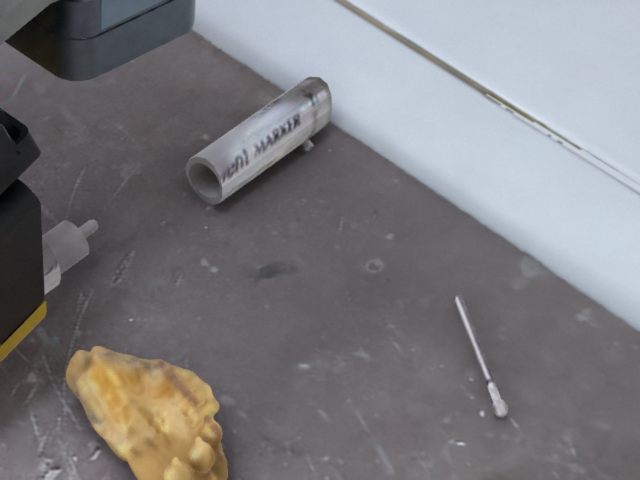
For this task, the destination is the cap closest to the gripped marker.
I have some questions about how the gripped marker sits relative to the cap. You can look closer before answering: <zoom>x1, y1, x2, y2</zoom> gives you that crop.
<zoom>10, 40, 260, 290</zoom>
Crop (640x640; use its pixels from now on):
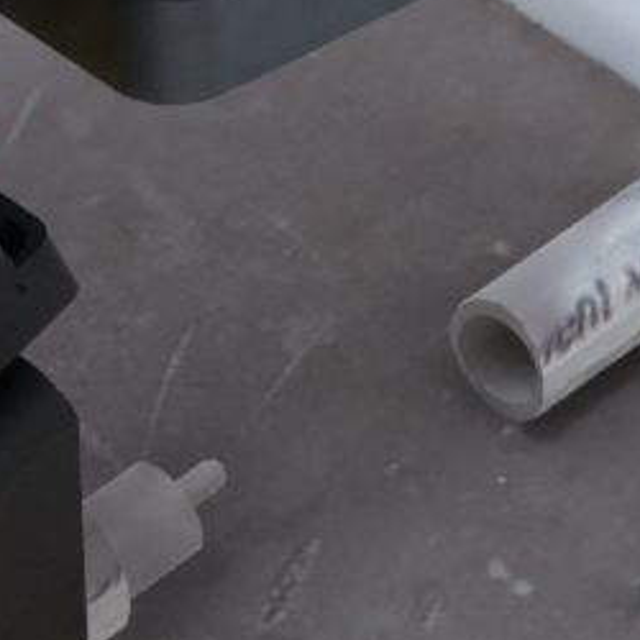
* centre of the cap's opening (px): [497, 358]
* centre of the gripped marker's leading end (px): [221, 467]
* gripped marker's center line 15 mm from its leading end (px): [112, 545]
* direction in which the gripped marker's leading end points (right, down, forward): [0.69, -0.54, 0.49]
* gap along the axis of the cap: 35 mm
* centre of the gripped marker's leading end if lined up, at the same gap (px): [251, 532]
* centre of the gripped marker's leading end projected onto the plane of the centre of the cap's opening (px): [470, 294]

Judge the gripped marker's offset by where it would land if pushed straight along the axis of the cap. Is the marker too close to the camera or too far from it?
Too close

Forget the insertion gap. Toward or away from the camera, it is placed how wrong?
Too much toward the camera
